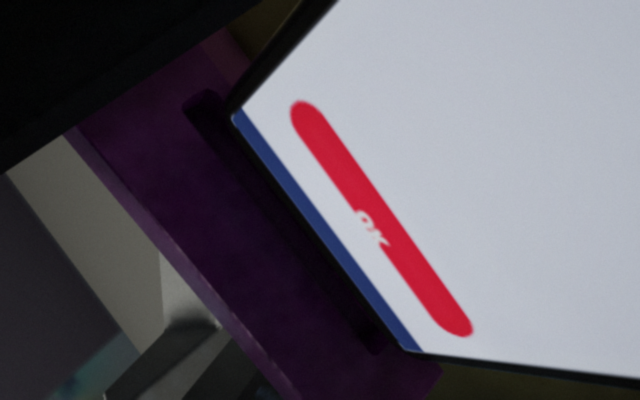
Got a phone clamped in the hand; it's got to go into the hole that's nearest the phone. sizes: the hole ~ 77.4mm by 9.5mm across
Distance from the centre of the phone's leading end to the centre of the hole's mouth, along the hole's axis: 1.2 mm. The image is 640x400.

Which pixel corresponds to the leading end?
(320, 232)

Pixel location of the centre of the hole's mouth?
(296, 227)

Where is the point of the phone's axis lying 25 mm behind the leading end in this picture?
(383, 214)

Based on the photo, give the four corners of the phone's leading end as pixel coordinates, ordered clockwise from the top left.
(222, 128), (248, 111), (406, 324), (388, 347)

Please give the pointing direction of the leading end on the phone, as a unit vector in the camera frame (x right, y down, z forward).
[-0.49, 0.21, 0.84]

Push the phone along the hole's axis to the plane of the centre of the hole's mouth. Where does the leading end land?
(318, 233)

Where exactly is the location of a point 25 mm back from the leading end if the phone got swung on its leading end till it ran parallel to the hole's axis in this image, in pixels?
(375, 223)

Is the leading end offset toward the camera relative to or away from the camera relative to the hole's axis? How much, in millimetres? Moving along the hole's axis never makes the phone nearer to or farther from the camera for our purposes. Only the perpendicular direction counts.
5.5 mm away

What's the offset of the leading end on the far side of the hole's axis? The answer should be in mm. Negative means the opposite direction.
5.5

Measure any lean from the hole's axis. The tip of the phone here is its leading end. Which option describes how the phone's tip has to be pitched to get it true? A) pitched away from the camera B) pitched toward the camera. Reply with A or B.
A

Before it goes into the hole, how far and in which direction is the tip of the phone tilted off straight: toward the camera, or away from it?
5° toward the camera

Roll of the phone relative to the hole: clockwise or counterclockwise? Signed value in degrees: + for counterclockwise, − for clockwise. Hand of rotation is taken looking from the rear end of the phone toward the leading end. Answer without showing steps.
0
